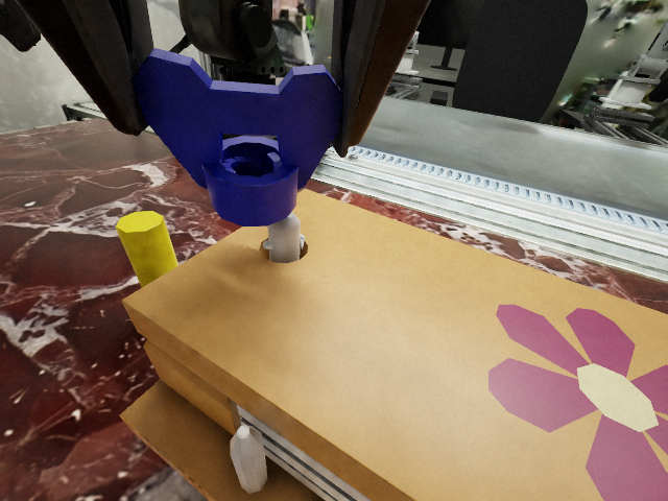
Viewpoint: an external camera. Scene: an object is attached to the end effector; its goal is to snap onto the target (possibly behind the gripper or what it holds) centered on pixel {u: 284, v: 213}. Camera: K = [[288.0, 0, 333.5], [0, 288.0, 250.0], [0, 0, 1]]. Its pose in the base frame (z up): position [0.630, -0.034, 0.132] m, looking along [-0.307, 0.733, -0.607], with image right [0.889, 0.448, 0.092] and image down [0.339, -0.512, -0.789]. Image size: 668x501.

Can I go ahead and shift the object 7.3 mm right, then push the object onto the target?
No. Tilt the object's rear end 11 deg to the far side, pivoting on its bottom. Then make that move, and push it straight on.
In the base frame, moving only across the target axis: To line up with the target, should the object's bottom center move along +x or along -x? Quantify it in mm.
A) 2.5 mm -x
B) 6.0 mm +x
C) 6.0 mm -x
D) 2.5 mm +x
B
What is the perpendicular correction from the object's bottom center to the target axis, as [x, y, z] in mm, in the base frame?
[6.0, 4.2, 0.0]
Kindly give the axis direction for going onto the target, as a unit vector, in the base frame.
[0.00, 0.00, -1.00]
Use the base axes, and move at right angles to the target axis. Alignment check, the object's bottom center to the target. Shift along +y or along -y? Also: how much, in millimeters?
+y, 4.2 mm
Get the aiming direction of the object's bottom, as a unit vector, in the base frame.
[-0.12, 0.14, -0.98]
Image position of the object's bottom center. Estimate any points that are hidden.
(255, 200)
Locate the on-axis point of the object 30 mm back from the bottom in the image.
(244, 72)
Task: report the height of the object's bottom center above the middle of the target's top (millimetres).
3.9 mm
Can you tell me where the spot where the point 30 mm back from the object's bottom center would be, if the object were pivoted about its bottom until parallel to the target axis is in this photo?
(244, 65)
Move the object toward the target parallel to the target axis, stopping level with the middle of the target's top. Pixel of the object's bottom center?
(256, 213)
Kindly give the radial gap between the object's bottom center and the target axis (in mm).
7.3 mm
